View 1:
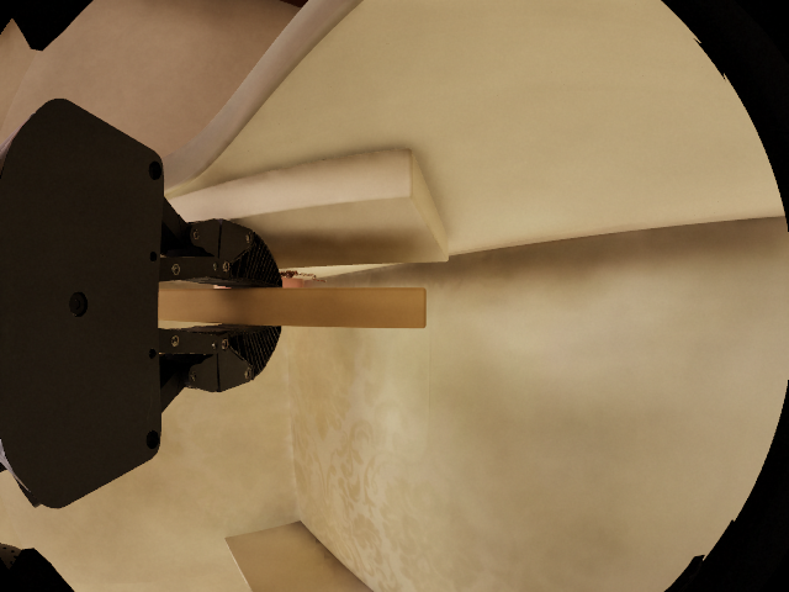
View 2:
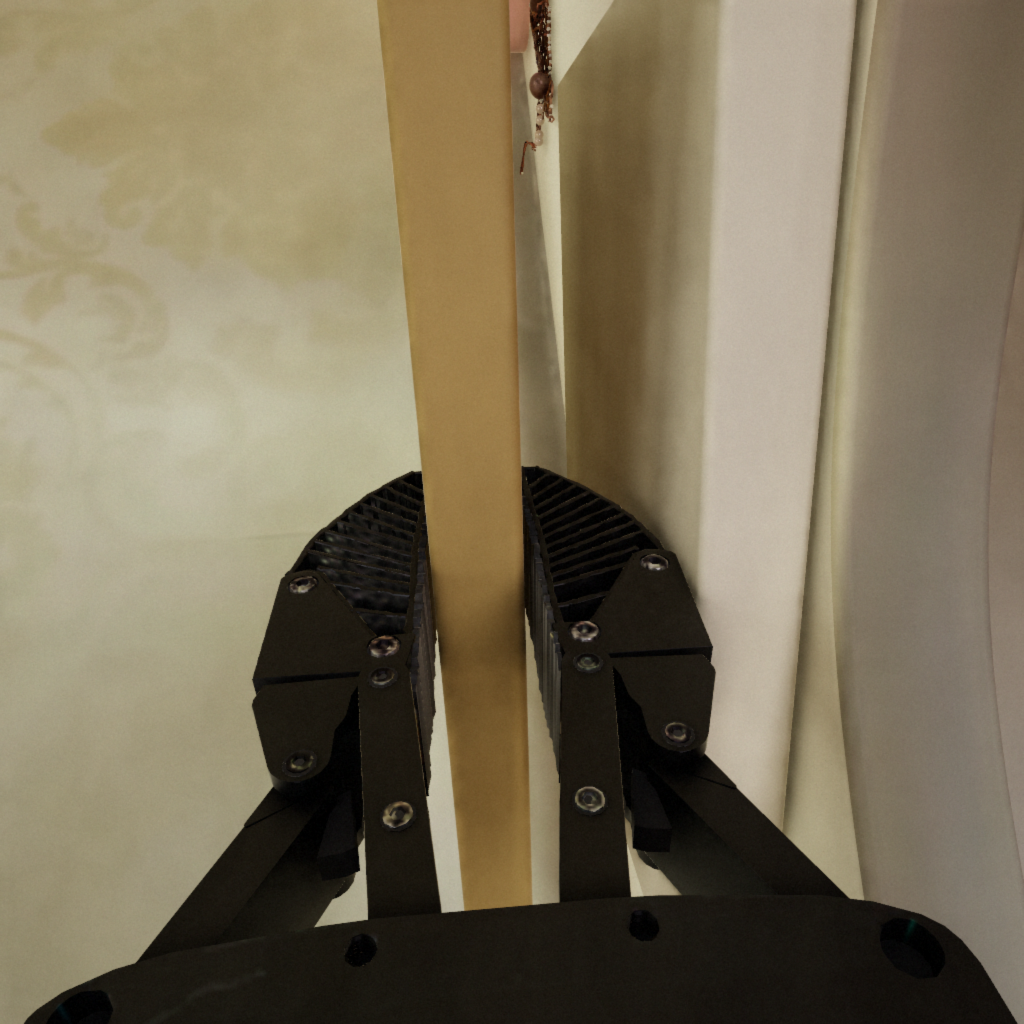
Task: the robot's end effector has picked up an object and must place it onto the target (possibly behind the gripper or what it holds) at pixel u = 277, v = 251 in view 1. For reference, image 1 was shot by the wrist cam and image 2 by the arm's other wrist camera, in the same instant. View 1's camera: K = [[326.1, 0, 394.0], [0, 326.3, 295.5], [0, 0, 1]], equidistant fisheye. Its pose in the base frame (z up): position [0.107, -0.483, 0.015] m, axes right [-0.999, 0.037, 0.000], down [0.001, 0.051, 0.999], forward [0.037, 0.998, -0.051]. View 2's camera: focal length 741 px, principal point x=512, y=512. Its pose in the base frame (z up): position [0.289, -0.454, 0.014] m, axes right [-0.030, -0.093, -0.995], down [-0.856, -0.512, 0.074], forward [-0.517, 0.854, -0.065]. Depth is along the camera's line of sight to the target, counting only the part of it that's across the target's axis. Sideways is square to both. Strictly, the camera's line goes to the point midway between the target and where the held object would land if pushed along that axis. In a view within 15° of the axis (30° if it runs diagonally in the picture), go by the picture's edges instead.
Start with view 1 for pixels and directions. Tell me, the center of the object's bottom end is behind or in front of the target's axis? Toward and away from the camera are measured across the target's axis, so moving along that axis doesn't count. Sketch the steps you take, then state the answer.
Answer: View 1: leading end at x=280, y=293, target at x=277, y=251
View 2: leading end at x=501, y=439, target at x=607, y=467
Let g be the gap along the axis, d the offset away from view 1's camera, and s the offset to the right in view 1
s ≈ 3.3 mm
In view 1 it looks 29.9 mm out along the axis: 0.98 g + 0.18 d = 29.9
In view 2 it looks -10.3 mm across the axis (down is positive): -0.78 d + 0.63 s = -10.3
Solving: g = 27.6 mm, d = 15.9 mm
=> Behind
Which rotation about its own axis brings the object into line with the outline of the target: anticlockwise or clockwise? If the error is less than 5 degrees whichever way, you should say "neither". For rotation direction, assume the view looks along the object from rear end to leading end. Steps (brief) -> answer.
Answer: Across its leading end, its midline runs from x=177, y=294 to x=424, y=293
Matched to the target, that would run from x=189, y=294 to x=422, y=292
So it's rolled about 9° clockwise
=> Anticlockwise
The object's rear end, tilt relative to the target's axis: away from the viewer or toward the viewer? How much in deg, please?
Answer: Away, 1 degree
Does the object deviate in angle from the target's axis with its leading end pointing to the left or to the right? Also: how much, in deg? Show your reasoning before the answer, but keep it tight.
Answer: Leading end at x=280, y=293
10 mm back along its center line: x=280, y=307
If it were straight, that would be at x=280, y=307
The difference has a component of 0.1 px to the right
At about 1.36 px/mm, that's 0.1 / 1.36 = 0.1 mm
Its rear end leans asin(0.1 / 10) = 1° that way, so its leading end points to the left
=> Left, 1 degree
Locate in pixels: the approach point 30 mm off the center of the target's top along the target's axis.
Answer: x=276, y=296
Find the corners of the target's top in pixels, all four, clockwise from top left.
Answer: x=103, y=249, x=412, y=195, x=448, y=261, x=235, y=272
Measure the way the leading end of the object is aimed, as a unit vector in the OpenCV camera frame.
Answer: [0.00, -1.00, 0.03]
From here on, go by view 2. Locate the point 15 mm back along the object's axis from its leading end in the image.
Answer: x=449, y=442
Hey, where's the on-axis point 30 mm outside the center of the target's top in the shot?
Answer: x=497, y=475
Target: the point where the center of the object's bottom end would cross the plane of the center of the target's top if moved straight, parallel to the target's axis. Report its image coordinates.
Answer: x=596, y=432
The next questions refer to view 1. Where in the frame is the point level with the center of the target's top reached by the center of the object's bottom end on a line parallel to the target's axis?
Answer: x=281, y=256
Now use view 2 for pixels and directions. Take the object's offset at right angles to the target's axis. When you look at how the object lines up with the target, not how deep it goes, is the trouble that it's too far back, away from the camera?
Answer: Yes
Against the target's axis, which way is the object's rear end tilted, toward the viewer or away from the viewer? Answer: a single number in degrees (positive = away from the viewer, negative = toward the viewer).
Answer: 1
